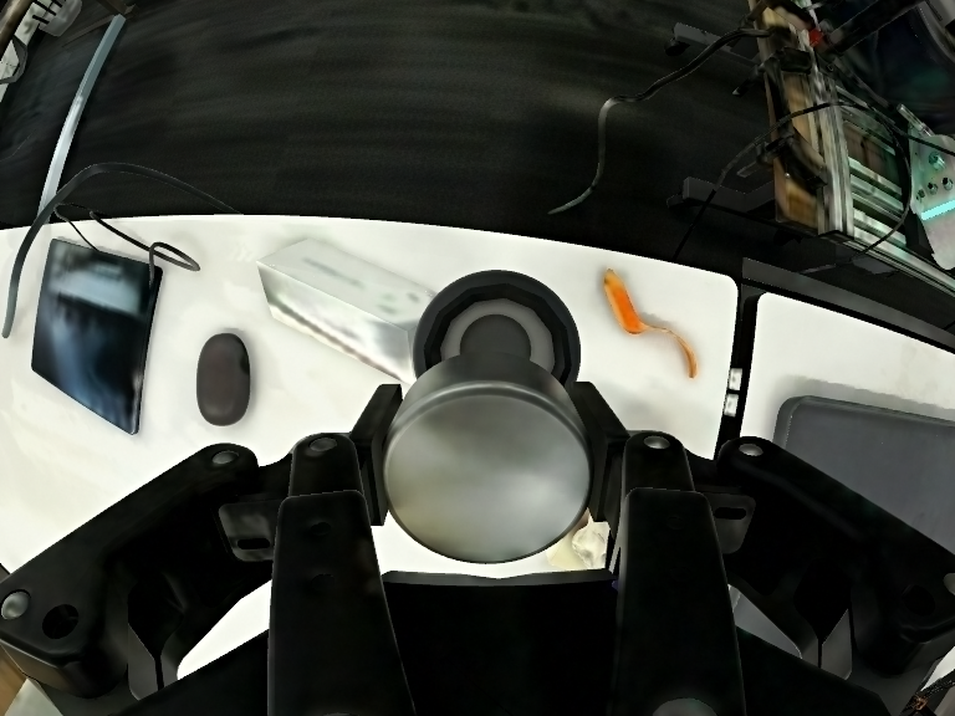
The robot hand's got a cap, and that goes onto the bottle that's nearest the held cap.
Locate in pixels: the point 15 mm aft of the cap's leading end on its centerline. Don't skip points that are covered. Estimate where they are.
(486, 467)

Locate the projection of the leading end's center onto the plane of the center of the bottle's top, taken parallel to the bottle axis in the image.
(487, 431)

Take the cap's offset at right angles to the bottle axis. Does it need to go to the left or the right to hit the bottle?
right

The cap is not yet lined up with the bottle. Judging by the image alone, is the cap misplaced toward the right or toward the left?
Toward the left

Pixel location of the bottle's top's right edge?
(572, 357)

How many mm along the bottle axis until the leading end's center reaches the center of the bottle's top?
Hard to tell when looking along the axis: about 8 to 22 mm. A look from the side would help.

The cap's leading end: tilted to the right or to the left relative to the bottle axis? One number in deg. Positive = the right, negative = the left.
0

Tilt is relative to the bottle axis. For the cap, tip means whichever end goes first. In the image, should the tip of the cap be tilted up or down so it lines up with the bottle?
down

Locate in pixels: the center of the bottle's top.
(497, 357)

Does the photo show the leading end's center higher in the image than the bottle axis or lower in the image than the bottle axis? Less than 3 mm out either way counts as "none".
Lower

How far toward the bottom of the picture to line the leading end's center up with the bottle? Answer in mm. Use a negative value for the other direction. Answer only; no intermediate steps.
-22.0

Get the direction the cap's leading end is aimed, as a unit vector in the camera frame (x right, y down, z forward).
[0.03, -0.27, 0.96]

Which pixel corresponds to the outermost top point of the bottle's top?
(497, 282)

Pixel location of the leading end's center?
(486, 439)

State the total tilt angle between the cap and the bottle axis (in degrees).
14
